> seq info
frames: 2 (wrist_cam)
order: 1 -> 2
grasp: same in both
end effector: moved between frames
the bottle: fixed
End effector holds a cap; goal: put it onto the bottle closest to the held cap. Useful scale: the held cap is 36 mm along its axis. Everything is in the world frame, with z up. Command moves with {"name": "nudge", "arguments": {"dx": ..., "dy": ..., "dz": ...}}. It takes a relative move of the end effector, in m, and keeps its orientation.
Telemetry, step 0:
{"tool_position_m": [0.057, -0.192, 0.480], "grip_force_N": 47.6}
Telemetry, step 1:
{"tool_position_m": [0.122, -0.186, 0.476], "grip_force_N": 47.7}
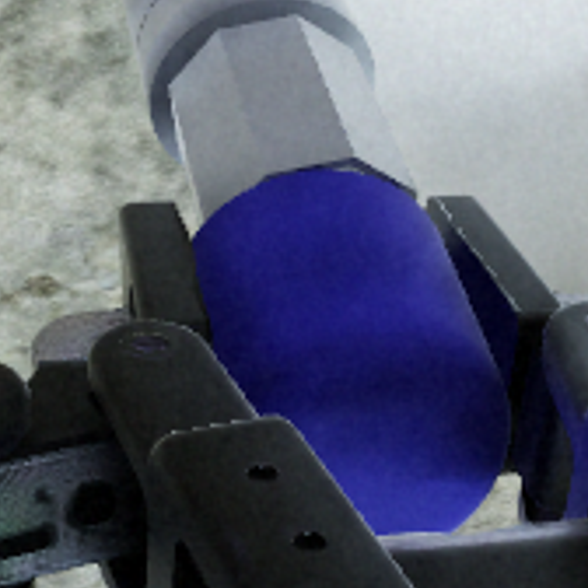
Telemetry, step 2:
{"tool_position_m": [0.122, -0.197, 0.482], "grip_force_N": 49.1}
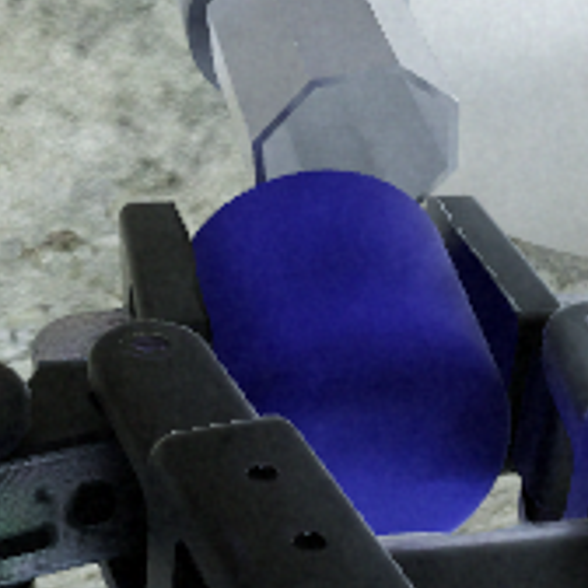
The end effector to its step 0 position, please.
{"name": "nudge", "arguments": {"dx": -0.065, "dy": 0.005, "dz": -0.002}}
